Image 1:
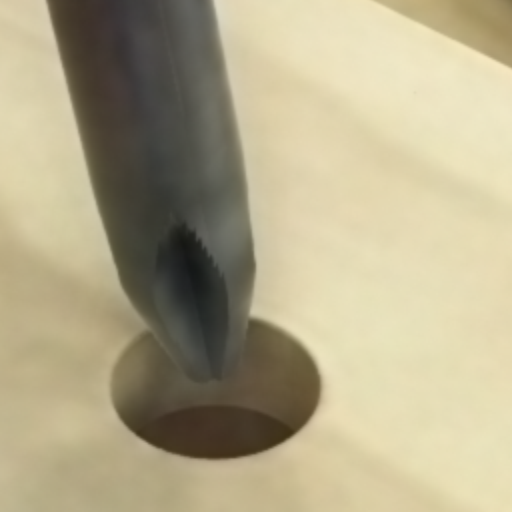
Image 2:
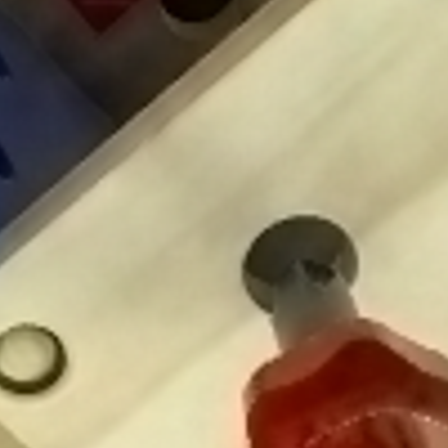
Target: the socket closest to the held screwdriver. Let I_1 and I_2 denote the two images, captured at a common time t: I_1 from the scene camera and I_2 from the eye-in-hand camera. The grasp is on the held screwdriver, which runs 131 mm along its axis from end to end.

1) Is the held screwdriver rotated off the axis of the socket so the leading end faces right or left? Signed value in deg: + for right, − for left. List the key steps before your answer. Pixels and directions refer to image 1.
Leading end at (211, 364)
30 mm back along its center line: (142, 56)
If it were straight, that would be at (210, 29)
The difference has a component of 67.4 px left
At about 15.68 px/mm, that's 67.4 / 15.68 = 4.3 mm
Its tail end leans asin(4.3 / 30) = 8° that way, so its leading end points right
=> 8
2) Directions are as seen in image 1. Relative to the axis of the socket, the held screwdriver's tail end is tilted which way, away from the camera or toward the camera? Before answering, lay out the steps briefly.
If it were straight, the held screwdriver would be seen about 46° from end-on
It's seen about 42° from end-on
Its tail end leans 46 - 42 = 4° toward the camera, so its leading end points away from the camera
=> toward
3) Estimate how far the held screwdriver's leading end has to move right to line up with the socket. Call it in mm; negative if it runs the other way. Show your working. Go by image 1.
Leading end at (211, 364), socket at (215, 383)
Gap along the axis ≈ 2.4 mm
Pushed straight in, it lands at (211, 388)
Its miss has a component of 4.3 px left
Scale that way ≈ 14.25 px/mm
Offset = 4.3 / 14.25 = 0.3 mm
=> 0.3
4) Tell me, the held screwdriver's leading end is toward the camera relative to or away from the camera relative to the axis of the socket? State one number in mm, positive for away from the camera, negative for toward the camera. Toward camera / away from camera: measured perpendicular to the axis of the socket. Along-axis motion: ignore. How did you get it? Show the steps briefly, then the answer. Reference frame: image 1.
Image 1: leading end at (211, 364), socket at (215, 383)
Image 2: leading end at (299, 274), socket at (300, 268)
Let g be the gap along the axis, d the offset away from image 1's camera, and s the offset to the right in image 1
s ≈ -0.3 mm
In image 1 it looks 1.3 mm out along the axis: 0.72 g + 0.69 d = 1.3
In image 2 it looks -0.3 mm across the axis (right is positive): 0.87 d - 0.49 s = -0.3
Solving: g = 2.3 mm, d = -0.5 mm
=> -0.5
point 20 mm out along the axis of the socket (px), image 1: (215, 168)
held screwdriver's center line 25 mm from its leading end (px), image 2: (322, 340)
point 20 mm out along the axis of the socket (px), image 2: (326, 343)
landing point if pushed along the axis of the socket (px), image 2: (296, 266)
